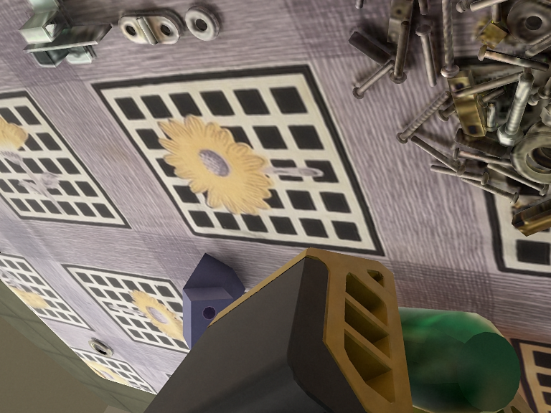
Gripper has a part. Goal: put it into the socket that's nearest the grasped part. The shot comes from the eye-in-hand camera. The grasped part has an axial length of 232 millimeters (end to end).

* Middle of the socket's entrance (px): (209,313)
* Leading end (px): (219,314)
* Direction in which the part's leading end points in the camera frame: [-0.33, 0.13, 0.94]
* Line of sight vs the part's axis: 14 deg
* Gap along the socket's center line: 16.7 mm
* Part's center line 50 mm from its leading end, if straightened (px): (239,340)
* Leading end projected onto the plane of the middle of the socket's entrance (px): (213,307)
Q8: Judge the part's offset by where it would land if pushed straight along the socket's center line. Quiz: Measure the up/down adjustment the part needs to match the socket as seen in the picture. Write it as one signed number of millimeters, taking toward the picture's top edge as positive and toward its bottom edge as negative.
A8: -2.9 mm
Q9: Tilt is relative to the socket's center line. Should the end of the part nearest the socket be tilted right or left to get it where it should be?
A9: right
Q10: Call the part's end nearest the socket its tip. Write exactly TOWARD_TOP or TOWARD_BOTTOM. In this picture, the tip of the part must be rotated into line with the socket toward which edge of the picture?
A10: TOWARD_TOP
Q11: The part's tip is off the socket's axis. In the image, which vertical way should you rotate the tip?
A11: Up
